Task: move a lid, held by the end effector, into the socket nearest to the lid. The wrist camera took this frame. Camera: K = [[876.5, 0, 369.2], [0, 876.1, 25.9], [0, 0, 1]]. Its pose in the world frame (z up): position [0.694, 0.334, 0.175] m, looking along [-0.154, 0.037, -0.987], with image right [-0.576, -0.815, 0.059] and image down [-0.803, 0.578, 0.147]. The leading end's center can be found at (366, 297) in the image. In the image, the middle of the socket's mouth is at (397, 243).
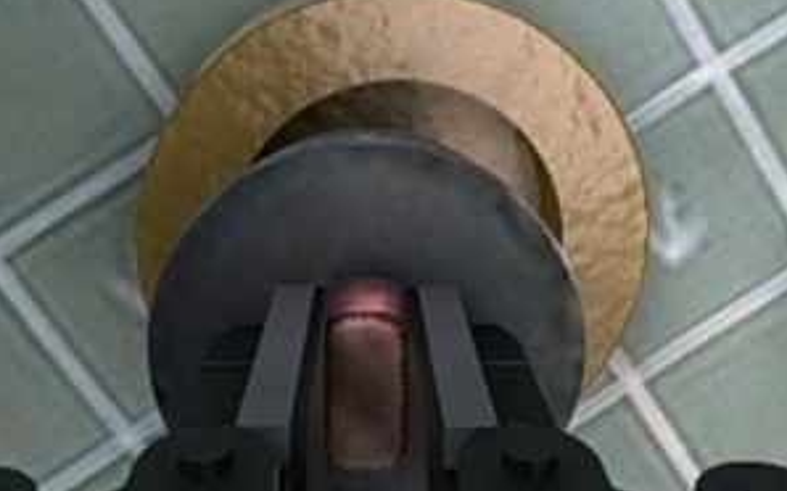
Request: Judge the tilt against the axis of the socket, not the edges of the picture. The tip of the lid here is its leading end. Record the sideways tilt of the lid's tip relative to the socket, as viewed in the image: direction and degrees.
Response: Right, 4°

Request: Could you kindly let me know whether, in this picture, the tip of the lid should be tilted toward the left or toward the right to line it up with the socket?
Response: The tip should be tilted toward the left.

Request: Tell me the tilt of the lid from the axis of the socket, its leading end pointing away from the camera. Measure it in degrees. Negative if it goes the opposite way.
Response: 0

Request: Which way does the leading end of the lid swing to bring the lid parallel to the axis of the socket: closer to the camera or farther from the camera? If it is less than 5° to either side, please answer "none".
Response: none

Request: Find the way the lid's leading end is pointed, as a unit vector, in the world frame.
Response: [-0.03, -0.06, -1.00]

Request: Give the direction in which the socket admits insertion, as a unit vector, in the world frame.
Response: [0.00, 0.00, -1.00]

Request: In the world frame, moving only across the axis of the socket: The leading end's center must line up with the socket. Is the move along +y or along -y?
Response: -y

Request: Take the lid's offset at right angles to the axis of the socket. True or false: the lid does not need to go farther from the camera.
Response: False

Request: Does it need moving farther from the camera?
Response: Yes.
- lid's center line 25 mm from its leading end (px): (366, 387)
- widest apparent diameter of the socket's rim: 336 px
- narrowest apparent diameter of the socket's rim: 316 px
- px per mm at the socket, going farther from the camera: 5.1
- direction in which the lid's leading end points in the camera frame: [0.00, -0.16, 0.99]
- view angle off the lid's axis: 26°
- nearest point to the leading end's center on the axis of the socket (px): (411, 302)
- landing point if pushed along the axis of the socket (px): (359, 238)
